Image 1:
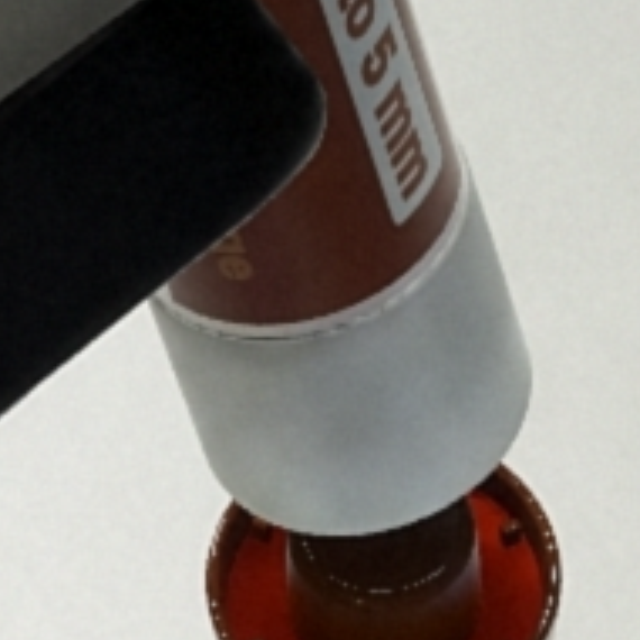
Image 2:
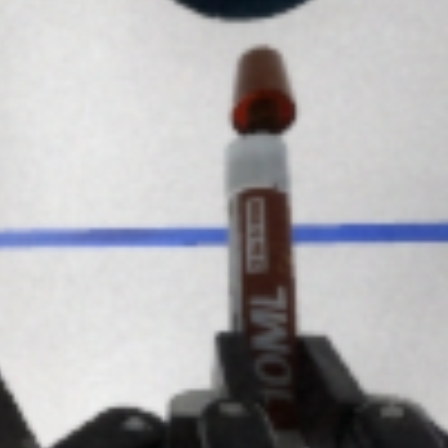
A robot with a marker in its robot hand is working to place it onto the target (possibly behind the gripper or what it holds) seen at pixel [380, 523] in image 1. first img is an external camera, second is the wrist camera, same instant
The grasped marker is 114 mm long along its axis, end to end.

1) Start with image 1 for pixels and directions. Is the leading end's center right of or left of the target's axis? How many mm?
Left, 0.4 mm

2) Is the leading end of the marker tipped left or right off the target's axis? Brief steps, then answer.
Leading end at (367, 405)
10 mm back along its center line: (324, 282)
If it were straight, that would be at (362, 302)
The difference has a component of 36.5 px left
At about 19.52 px/mm, that's 36.5 / 19.52 = 1.9 mm
Its back end leans asin(1.9 / 10) = 11° that way, so its leading end points right
Final answer: Right

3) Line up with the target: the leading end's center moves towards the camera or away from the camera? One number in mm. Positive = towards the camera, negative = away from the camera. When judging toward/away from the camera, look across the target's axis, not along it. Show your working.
Image 1: leading end at (367, 405), target at (380, 523)
Image 2: leading end at (255, 150), target at (264, 128)
Let g be the gap along the axis, d the offset away from image 1's camera, and s the offset to the right in image 1
s ≈ -0.4 mm
In image 1 it looks 6.2 mm out along the axis: 0.51 g + 0.86 d = 6.2
In image 2 it looks -2.7 mm across the axis (right is positive): -0.81 d - 0.59 s = -2.7
Solving: g = 6.0 mm, d = 3.6 mm
Final answer: 3.6

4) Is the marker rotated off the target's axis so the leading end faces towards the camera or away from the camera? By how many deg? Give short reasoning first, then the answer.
Leading end at (367, 405)
10 mm back along its center line: (324, 282)
If it were straight, that would be at (362, 302)
The difference has a component of 25.5 px away from the camera
At about 16.43 px/mm, that's 25.5 / 16.43 = 1.6 mm
Its back end leans asin(1.6 / 10) = 9° that way, so its leading end points towards the camera
Final answer: Towards, 9°

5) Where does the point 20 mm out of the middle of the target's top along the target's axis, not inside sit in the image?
(370, 319)

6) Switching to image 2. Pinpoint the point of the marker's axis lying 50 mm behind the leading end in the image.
(263, 315)

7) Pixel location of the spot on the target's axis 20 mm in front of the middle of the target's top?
(267, 179)

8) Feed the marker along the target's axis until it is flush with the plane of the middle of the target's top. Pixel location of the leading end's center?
(255, 136)

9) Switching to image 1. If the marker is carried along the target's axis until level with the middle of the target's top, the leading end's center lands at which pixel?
(370, 464)
